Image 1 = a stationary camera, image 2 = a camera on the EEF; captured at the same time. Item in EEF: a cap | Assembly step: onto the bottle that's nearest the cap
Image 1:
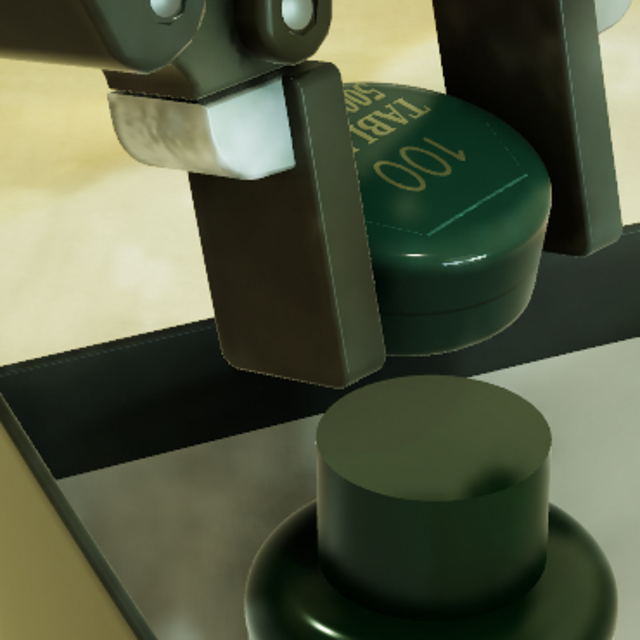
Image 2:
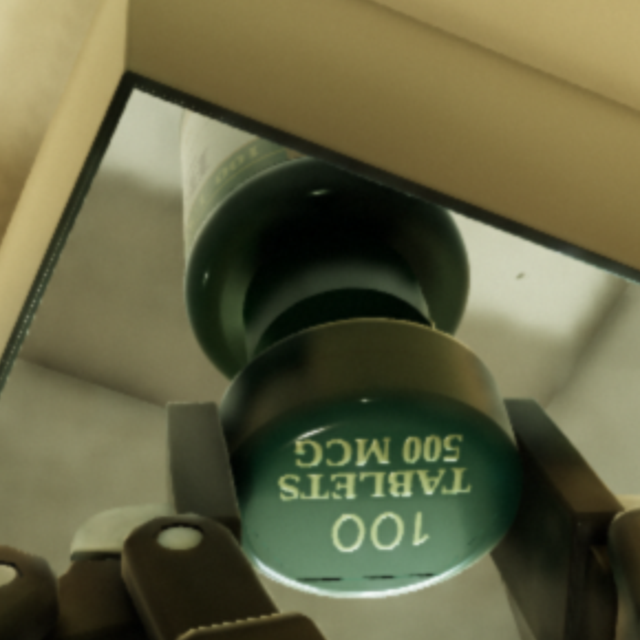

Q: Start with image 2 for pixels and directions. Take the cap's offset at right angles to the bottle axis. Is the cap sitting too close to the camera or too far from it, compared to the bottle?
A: Too close
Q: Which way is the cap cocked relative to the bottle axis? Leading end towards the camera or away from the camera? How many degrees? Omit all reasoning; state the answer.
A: 9° towards
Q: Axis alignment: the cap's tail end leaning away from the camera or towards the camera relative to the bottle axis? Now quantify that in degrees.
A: 9° away
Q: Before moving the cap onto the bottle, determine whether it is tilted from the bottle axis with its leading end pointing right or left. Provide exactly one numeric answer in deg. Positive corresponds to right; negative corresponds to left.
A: 3
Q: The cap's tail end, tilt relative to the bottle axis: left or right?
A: left
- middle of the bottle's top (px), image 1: (433, 435)
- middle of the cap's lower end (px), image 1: (380, 263)
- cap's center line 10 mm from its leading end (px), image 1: (389, 198)
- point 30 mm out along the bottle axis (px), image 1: (436, 231)
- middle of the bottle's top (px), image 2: (346, 371)
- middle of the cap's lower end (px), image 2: (358, 422)
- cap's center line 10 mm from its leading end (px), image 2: (366, 478)
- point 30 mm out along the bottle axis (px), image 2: (375, 496)
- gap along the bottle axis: 23.4 mm
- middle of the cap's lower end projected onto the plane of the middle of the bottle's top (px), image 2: (336, 331)
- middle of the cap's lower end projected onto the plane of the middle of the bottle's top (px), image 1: (380, 421)
